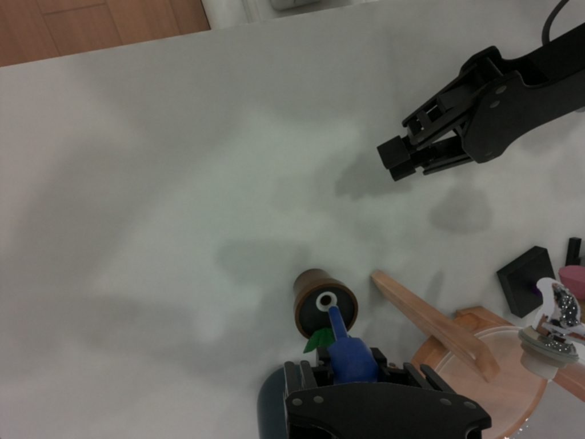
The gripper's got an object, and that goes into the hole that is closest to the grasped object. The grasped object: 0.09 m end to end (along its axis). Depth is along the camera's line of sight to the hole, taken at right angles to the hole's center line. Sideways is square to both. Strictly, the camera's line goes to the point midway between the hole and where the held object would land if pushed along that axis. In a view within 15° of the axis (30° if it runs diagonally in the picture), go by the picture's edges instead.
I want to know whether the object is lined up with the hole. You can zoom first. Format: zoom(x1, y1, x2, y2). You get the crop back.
zoom(270, 260, 370, 360)
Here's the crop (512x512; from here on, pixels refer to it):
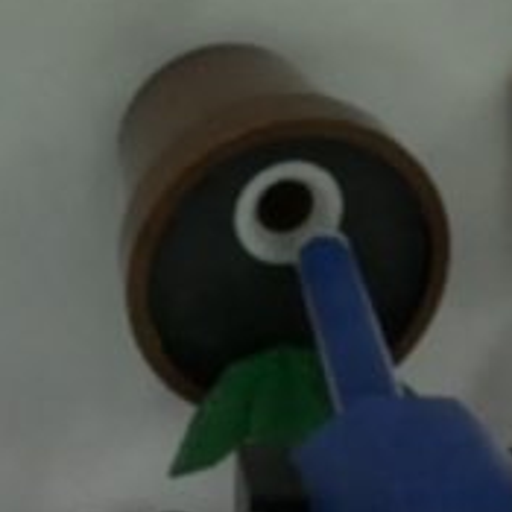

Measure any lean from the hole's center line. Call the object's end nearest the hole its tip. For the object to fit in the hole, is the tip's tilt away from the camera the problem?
Yes

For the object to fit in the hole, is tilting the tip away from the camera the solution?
No

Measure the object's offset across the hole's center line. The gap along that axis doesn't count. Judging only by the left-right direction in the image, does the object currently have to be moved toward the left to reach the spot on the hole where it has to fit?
Yes

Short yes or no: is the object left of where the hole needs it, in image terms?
No

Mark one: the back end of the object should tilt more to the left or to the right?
right

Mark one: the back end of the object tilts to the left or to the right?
left

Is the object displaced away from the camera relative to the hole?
Yes
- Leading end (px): [317, 239]
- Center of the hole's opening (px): [288, 213]
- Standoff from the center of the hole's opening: 3.7 mm
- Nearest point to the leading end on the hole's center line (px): [294, 223]
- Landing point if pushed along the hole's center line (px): [311, 229]
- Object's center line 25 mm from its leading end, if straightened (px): [364, 317]
